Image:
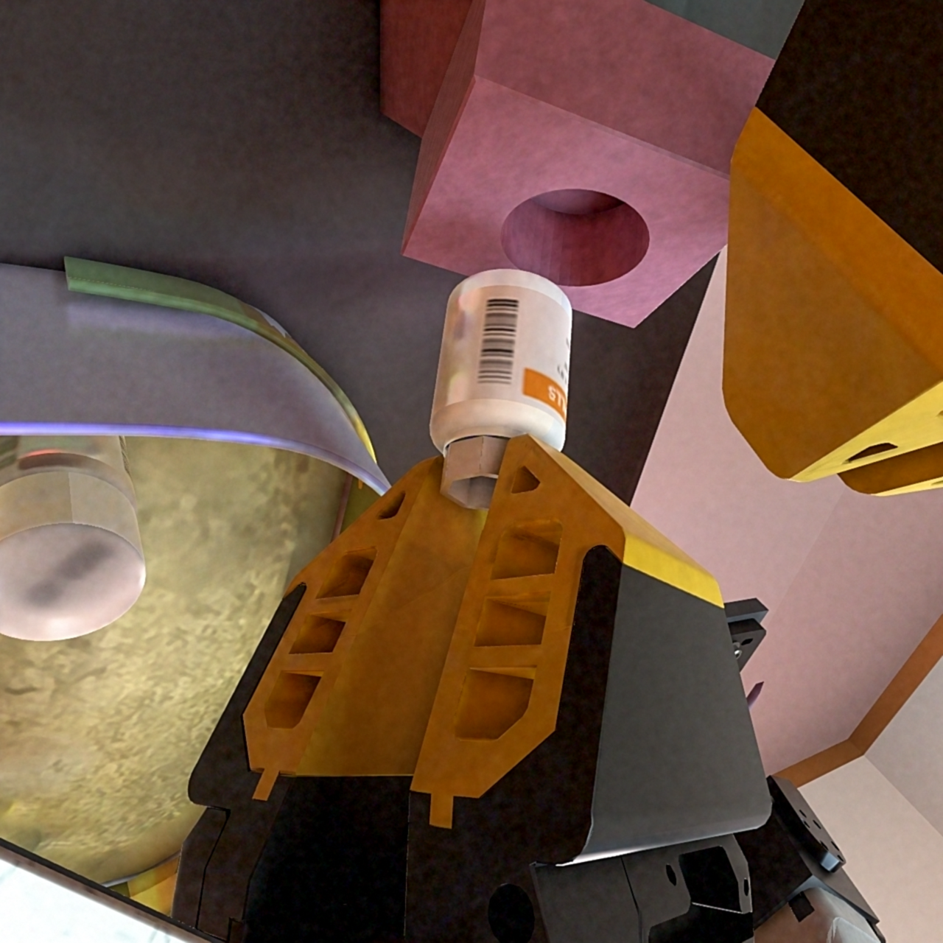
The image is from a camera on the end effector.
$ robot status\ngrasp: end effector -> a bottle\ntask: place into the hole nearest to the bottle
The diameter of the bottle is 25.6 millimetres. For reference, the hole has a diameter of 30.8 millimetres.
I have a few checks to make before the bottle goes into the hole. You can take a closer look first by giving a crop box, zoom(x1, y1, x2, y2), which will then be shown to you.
zoom(230, 120, 740, 630)
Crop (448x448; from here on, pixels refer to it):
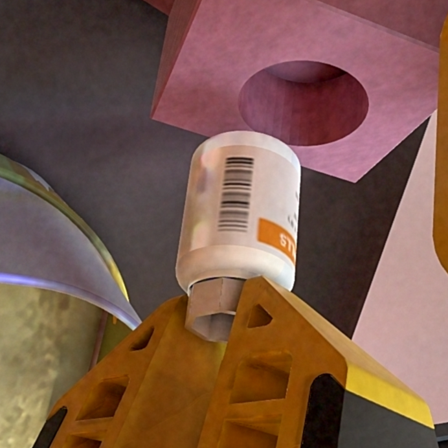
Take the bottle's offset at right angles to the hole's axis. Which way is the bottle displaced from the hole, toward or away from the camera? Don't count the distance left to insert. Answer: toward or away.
away
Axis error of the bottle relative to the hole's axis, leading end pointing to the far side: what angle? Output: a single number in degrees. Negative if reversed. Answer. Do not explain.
3.8
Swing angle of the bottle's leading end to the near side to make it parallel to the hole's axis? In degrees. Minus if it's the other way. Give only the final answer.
3.8
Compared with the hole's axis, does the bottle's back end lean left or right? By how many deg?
1.2° right
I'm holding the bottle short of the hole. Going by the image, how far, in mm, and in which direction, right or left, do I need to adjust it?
11.7 mm, right
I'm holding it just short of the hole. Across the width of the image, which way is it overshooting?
To the left.
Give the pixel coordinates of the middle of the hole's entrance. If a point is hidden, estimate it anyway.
(302, 107)
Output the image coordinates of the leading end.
(246, 164)
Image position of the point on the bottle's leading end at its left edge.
(191, 160)
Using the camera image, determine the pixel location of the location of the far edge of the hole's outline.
(295, 145)
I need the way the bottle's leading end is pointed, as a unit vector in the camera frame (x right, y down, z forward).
[0.11, -0.91, 0.41]
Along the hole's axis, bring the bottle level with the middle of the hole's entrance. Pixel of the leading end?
(252, 111)
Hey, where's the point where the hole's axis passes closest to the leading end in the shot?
(297, 162)
